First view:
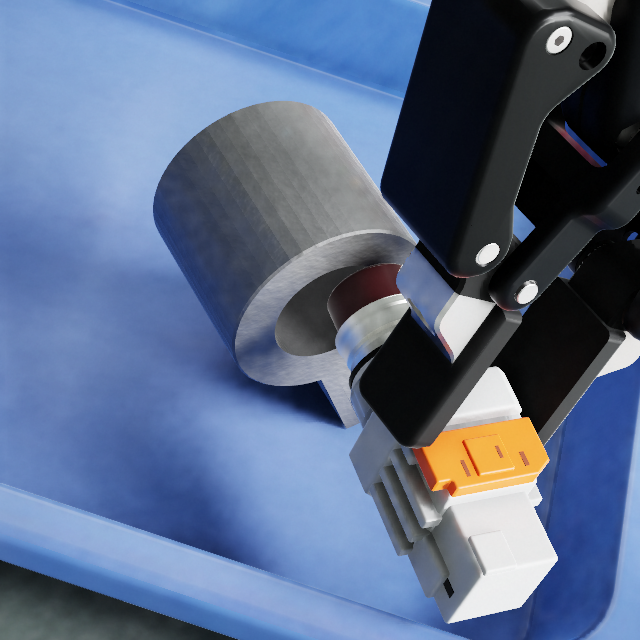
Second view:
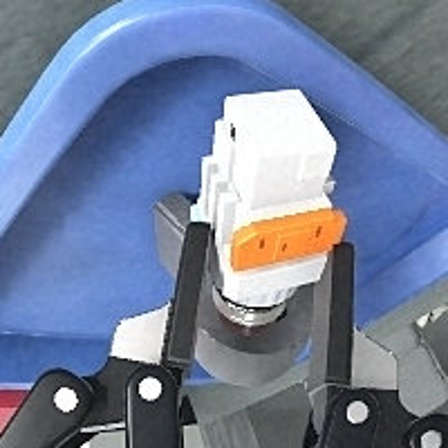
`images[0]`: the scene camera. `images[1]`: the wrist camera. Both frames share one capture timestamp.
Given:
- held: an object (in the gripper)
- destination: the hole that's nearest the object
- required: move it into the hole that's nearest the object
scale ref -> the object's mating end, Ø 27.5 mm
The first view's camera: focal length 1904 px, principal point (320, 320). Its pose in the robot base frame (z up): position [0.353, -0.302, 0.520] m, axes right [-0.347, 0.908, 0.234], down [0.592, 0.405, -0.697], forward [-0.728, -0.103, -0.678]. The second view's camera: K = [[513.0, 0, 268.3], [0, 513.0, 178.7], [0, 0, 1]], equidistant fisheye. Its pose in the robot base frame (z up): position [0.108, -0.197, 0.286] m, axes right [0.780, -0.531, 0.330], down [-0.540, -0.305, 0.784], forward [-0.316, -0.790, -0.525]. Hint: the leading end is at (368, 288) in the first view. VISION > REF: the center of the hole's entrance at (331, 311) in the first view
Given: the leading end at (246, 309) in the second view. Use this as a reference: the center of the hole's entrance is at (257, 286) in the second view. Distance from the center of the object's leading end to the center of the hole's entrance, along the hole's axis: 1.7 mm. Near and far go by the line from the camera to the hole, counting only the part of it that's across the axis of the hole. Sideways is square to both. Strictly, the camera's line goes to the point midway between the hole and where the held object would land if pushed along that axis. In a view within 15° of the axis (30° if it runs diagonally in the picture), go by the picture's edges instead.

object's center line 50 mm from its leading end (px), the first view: (451, 470)
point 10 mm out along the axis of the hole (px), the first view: (351, 342)
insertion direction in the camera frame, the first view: [-0.44, -0.70, 0.56]
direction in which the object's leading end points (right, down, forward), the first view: [-0.35, -0.80, 0.49]
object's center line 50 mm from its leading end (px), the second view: (266, 212)
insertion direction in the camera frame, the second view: [-0.13, 0.59, 0.80]
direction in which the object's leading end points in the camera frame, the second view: [-0.13, 0.71, 0.69]
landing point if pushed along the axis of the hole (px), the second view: (246, 311)
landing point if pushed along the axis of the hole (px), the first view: (364, 283)

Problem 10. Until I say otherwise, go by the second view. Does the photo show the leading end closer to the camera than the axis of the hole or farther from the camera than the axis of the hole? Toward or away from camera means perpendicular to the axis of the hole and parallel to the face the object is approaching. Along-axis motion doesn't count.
closer

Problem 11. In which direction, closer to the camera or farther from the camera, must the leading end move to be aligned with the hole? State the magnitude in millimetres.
farther, 10.2 mm

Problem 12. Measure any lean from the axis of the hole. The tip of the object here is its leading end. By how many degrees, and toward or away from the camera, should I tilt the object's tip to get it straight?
9 degrees, away from the camera.

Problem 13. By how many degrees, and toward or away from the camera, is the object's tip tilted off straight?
9 degrees, toward the camera.

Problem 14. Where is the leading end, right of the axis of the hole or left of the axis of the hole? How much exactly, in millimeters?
left, 1.6 mm

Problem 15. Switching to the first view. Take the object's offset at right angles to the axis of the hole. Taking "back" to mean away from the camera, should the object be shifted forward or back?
back

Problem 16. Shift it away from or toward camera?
Away
